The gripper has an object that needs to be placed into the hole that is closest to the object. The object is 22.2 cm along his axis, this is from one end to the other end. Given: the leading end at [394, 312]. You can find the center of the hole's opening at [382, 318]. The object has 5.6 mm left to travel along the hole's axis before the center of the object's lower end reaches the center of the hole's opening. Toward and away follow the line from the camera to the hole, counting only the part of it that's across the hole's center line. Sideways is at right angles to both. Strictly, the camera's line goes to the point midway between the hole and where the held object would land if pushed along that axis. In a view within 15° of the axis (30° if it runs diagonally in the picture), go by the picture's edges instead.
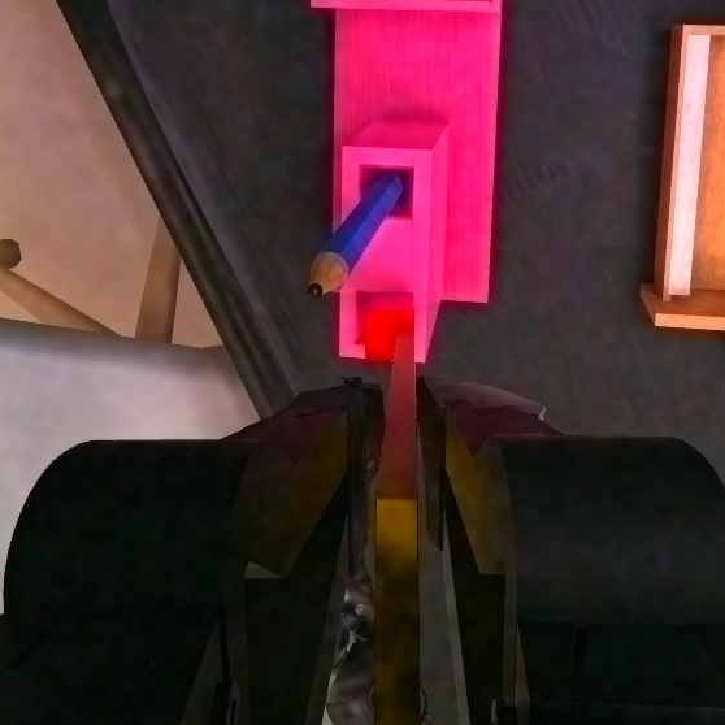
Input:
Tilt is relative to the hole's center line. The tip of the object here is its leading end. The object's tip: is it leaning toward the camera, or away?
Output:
away
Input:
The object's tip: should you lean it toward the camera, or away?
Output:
toward
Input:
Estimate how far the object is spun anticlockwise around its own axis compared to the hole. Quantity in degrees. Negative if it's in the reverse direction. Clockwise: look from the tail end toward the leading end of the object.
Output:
3
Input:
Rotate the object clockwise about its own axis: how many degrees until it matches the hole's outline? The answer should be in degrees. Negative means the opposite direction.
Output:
3
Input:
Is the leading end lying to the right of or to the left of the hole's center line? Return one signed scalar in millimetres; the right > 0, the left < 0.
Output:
3
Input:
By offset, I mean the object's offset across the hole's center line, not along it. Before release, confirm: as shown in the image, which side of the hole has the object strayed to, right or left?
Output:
Right
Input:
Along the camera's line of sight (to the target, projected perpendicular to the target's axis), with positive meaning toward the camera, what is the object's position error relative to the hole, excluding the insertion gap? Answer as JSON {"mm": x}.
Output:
{"mm": 6}
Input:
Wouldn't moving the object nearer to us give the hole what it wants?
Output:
No
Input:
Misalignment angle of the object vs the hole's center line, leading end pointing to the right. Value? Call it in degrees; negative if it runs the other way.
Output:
-1
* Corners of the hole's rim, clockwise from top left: [355, 289], [411, 293], [410, 347], [354, 343]
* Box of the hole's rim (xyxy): [354, 289, 411, 347]
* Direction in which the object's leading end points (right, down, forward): [0.01, 0.08, 1.00]
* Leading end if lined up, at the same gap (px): [380, 324]
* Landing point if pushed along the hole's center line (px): [396, 307]
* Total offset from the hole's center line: 7 mm
